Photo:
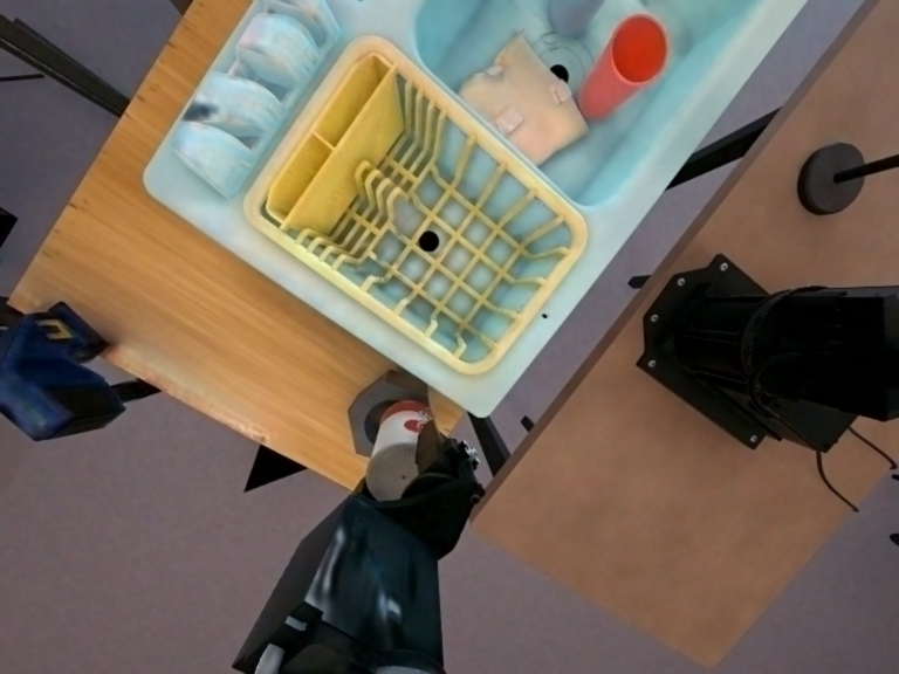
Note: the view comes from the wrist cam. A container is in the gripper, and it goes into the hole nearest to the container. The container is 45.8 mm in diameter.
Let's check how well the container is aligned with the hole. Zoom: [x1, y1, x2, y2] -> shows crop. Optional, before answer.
[370, 370, 510, 510]
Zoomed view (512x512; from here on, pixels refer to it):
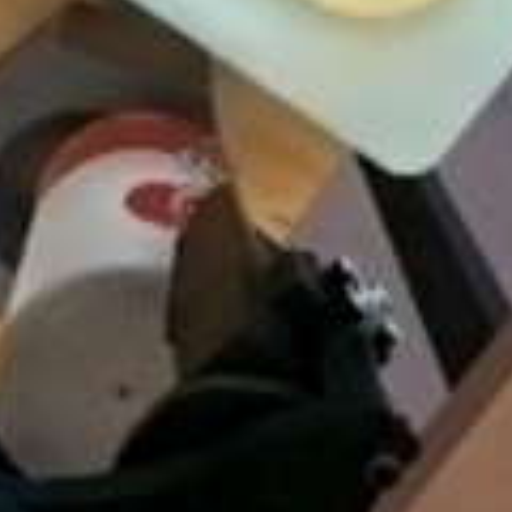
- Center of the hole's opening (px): (80, 204)
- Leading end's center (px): (140, 205)
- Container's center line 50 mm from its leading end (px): (126, 357)
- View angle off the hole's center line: 27°
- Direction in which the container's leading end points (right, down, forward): [-0.10, -0.22, 0.97]
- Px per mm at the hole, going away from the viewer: 3.9
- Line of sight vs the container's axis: 31°
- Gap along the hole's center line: 16.0 mm
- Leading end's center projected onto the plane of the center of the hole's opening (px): (144, 174)
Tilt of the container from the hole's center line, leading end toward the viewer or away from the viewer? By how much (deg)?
Toward, 4°
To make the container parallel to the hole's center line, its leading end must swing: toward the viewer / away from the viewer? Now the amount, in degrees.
Away, 4°
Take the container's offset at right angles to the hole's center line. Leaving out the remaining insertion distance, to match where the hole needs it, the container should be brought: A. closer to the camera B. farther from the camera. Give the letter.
B
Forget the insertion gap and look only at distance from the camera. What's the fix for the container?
Move it away from the camera.
